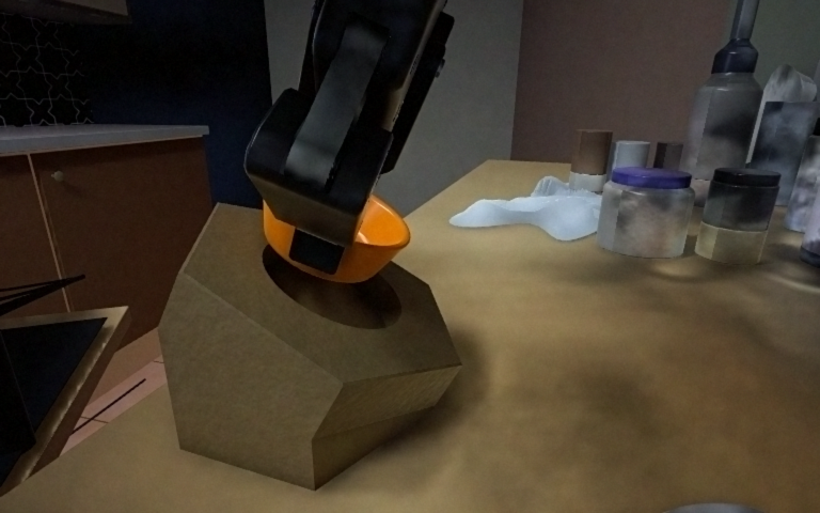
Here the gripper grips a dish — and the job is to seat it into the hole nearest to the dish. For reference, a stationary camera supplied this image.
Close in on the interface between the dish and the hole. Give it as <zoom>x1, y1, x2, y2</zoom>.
<zoom>160, 110, 440, 390</zoom>
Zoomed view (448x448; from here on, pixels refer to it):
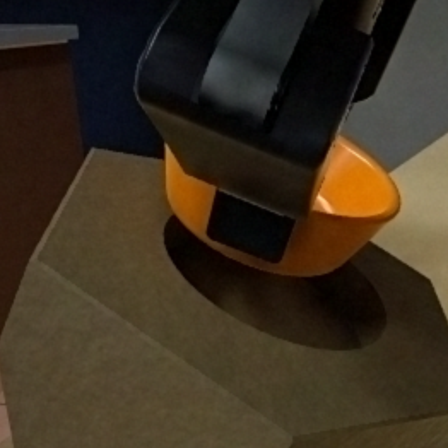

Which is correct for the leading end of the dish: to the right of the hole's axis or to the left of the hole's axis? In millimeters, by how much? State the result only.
left, 13.1 mm

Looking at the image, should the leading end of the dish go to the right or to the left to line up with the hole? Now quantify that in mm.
right, 13.1 mm

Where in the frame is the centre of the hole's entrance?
(281, 271)

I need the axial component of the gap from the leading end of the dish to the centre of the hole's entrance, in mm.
3.2 mm

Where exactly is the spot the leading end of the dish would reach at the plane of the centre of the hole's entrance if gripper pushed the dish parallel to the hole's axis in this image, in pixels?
(254, 231)

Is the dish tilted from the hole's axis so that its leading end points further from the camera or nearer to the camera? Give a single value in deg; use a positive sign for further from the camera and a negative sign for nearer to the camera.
+3

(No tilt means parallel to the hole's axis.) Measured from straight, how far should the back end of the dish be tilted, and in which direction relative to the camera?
3°, away from the camera

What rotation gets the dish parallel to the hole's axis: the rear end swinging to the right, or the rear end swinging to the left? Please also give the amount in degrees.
right, 2 degrees

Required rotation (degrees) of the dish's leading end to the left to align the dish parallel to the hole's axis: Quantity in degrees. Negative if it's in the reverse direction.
+2

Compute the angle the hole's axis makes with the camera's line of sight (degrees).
64 degrees

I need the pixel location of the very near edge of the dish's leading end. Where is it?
(234, 264)

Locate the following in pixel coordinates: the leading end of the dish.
(258, 223)

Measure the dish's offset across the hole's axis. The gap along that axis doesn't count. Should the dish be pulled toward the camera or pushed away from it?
pulled

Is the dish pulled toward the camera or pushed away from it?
pushed
